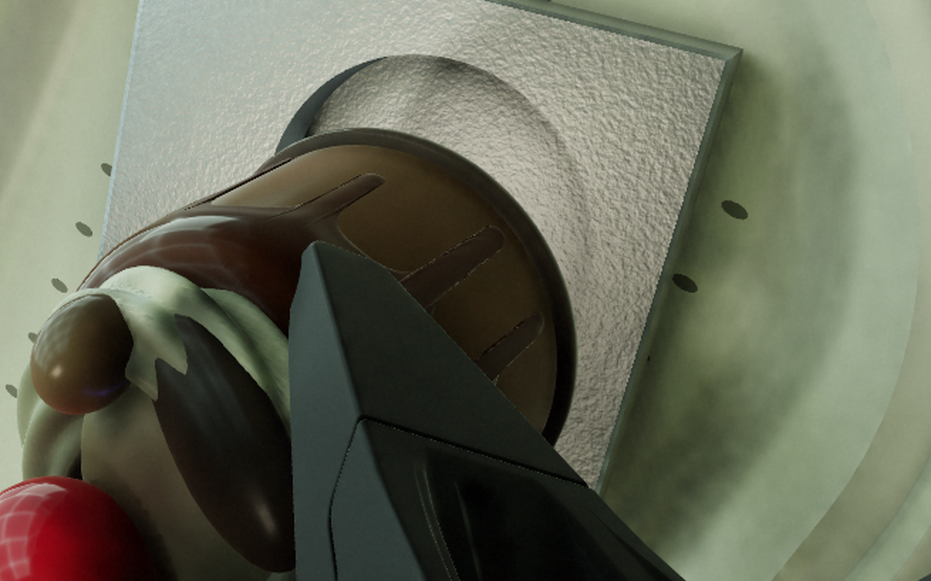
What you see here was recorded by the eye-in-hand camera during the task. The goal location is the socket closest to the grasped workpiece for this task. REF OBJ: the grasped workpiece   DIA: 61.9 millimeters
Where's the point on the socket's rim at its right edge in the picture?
(594, 246)
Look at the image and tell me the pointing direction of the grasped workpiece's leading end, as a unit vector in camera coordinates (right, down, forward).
[0.51, -0.21, 0.83]
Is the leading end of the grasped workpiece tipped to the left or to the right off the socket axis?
right
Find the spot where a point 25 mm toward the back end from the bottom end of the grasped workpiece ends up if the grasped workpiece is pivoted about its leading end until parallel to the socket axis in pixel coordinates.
(317, 375)
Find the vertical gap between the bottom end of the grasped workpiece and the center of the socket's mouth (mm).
34.6
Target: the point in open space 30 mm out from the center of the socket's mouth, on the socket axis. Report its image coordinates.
(354, 266)
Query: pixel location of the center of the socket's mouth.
(417, 228)
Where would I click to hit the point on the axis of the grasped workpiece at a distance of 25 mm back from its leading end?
(300, 382)
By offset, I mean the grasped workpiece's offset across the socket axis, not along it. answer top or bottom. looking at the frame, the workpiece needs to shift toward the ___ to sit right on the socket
top
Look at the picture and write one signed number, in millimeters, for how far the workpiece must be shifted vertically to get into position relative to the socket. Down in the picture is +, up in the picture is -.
-7.1 mm
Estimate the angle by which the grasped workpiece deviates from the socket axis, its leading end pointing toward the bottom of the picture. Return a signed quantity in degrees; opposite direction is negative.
-3
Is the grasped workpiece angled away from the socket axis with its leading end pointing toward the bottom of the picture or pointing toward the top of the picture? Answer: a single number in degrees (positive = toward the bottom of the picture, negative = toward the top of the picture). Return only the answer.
-3
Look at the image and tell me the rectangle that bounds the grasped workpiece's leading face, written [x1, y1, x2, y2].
[221, 126, 579, 512]
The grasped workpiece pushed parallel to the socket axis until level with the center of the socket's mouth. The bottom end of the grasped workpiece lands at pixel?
(454, 270)
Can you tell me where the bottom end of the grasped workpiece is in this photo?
(385, 323)
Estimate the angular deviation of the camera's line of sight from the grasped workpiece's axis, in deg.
34
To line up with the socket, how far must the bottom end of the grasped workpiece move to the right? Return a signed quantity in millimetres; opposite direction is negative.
-7.2
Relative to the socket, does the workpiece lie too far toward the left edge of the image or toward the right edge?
It lies too far toward the right edge.
